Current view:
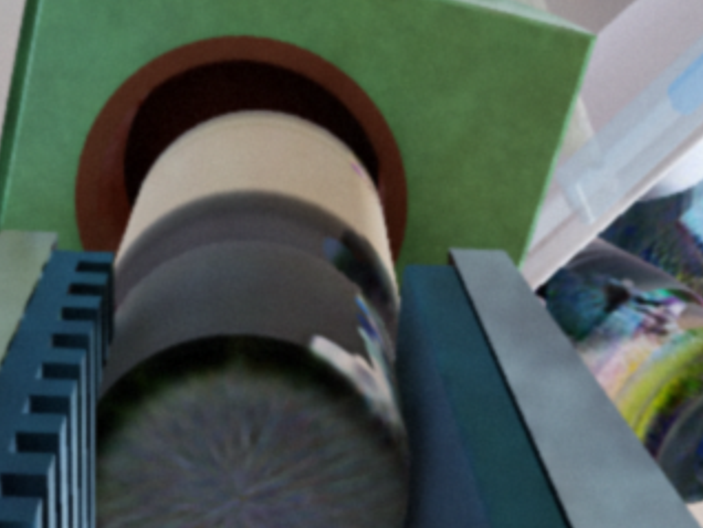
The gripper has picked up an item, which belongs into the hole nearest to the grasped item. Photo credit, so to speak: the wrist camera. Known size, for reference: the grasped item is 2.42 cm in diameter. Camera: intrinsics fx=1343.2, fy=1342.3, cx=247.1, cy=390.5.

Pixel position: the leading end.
[258, 232]
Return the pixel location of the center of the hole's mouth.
[240, 207]
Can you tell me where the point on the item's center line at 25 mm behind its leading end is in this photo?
[252, 315]
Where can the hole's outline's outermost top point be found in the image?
[239, 59]
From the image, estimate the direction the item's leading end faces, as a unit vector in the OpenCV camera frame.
[0.03, -0.38, 0.93]
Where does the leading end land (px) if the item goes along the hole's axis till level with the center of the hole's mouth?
[259, 226]
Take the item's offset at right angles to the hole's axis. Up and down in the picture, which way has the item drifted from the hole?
Down
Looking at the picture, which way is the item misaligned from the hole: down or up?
Down
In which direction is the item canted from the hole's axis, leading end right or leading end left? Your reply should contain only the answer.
Left
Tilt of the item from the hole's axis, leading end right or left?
Left
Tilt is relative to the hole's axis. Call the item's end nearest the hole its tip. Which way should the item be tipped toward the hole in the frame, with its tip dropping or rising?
dropping
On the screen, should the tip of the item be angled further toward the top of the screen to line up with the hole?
No
